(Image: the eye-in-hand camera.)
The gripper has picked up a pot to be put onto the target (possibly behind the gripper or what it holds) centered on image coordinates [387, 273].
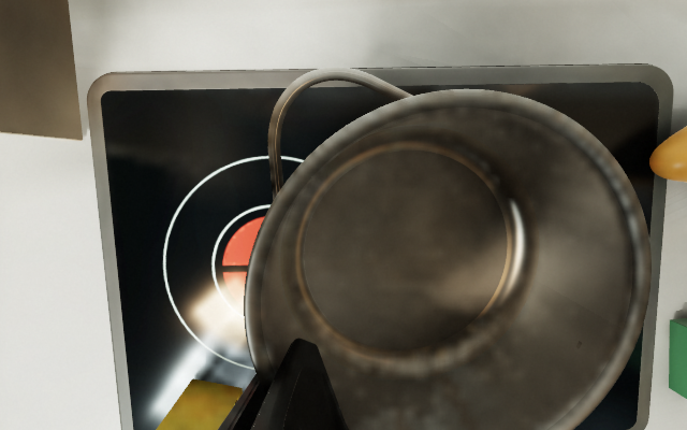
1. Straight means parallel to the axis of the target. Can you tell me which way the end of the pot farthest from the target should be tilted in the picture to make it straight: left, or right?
Left

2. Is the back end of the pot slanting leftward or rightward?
It slants rightward.

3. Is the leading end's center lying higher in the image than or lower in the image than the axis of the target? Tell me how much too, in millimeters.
13.0 mm higher

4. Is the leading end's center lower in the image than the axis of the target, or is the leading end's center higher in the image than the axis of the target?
Higher

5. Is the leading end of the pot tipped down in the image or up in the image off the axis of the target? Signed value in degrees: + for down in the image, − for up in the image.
-4.4

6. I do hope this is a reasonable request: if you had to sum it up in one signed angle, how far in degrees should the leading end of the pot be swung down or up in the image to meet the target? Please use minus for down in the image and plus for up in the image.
-4.4°

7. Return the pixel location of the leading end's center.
(407, 255)

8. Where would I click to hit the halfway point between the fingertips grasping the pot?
(293, 347)

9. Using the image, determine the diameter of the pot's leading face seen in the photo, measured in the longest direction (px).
231

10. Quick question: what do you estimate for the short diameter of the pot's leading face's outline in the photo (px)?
216

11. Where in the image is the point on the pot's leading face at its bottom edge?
(403, 359)

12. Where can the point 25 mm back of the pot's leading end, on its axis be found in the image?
(426, 275)

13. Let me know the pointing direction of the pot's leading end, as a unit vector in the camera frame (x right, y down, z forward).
[-0.09, -0.18, 0.98]

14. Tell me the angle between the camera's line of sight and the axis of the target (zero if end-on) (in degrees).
18.2

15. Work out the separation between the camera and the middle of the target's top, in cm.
17.2 cm

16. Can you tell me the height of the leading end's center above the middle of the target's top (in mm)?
16.4

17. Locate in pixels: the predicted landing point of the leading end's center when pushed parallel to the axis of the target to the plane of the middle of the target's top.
(400, 247)
